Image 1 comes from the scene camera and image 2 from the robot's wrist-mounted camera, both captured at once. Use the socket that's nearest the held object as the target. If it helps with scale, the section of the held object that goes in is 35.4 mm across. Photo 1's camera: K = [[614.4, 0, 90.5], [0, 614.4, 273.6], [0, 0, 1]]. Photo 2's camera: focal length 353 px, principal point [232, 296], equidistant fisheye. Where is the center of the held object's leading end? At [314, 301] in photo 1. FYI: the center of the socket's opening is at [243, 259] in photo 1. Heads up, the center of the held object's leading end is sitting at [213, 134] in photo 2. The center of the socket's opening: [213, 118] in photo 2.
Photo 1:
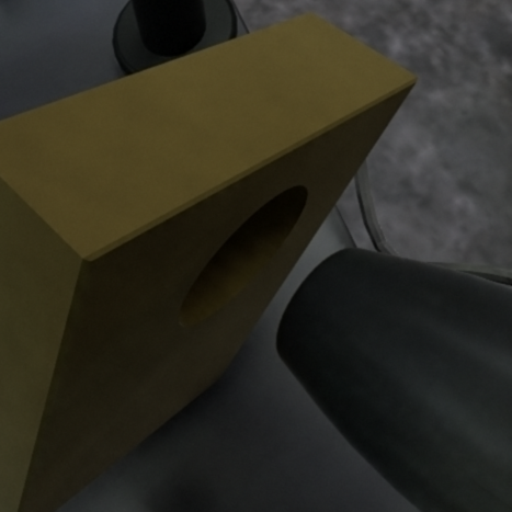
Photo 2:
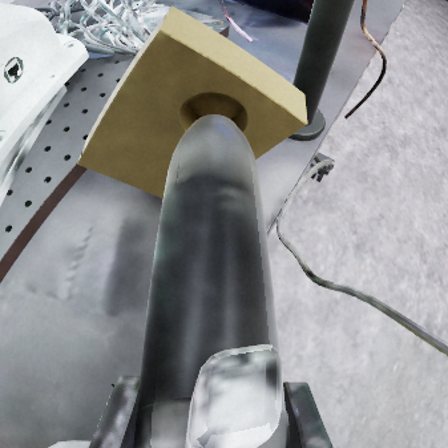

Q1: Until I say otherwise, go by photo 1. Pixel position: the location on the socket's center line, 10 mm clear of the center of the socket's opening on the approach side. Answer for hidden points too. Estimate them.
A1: [280, 291]

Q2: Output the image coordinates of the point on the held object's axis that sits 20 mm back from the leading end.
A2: [411, 362]

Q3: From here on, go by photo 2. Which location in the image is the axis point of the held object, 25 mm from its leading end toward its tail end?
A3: [213, 161]

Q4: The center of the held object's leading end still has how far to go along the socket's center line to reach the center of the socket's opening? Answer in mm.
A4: 16.6 mm

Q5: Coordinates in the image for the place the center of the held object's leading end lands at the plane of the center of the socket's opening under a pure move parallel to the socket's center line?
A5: [216, 113]

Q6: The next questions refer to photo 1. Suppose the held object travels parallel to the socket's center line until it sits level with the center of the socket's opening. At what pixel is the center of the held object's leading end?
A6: [249, 246]

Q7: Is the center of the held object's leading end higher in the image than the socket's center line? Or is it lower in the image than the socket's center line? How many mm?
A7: 2.8 mm higher

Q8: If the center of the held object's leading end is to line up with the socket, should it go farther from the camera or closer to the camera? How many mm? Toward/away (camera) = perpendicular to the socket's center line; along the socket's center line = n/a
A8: 3.7 mm farther

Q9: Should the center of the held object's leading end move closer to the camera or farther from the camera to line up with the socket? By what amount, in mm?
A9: 3.7 mm farther

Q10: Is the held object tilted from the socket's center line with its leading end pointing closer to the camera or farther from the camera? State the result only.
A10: Farther

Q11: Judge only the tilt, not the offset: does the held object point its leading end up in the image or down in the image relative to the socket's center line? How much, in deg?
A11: 7 degrees down

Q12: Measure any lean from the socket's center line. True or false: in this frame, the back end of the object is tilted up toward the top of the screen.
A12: True
